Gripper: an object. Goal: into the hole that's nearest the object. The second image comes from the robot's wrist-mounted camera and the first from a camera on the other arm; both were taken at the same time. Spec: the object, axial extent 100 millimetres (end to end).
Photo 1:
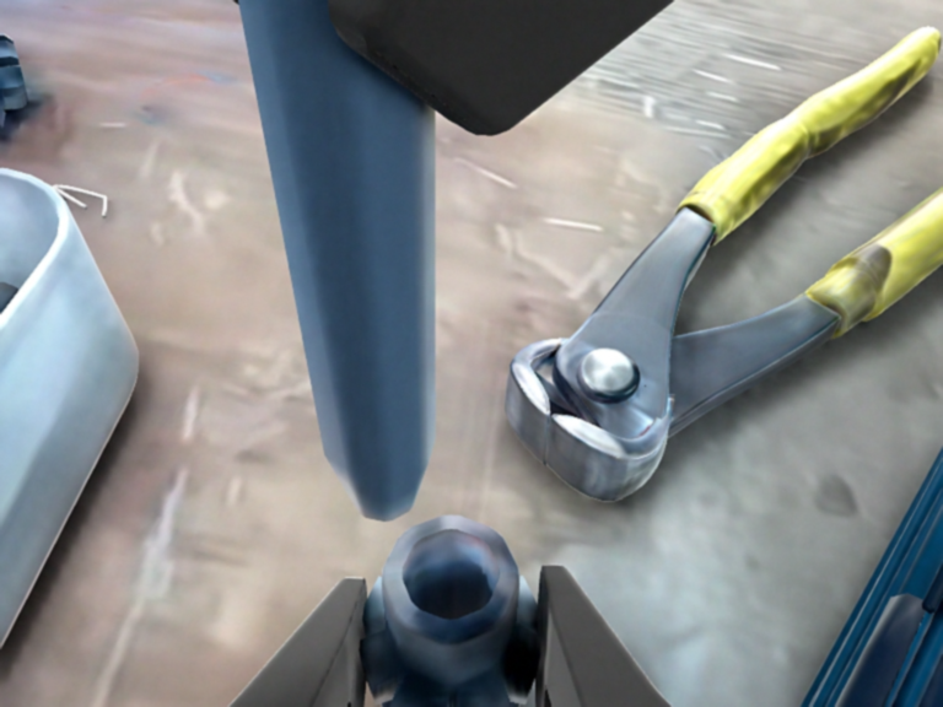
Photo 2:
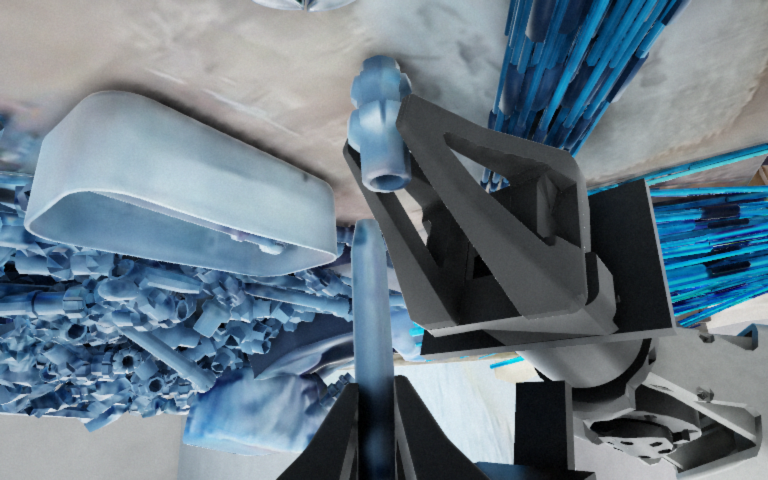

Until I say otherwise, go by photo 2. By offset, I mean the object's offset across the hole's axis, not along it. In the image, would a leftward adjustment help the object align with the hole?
No

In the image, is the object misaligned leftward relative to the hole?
Yes

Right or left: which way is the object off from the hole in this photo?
It's off to the left.

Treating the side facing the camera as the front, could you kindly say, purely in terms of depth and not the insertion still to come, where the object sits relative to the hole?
Behind it

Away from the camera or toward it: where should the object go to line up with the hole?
Toward it

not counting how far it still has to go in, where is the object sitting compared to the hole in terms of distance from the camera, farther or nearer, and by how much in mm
farther, 3 mm
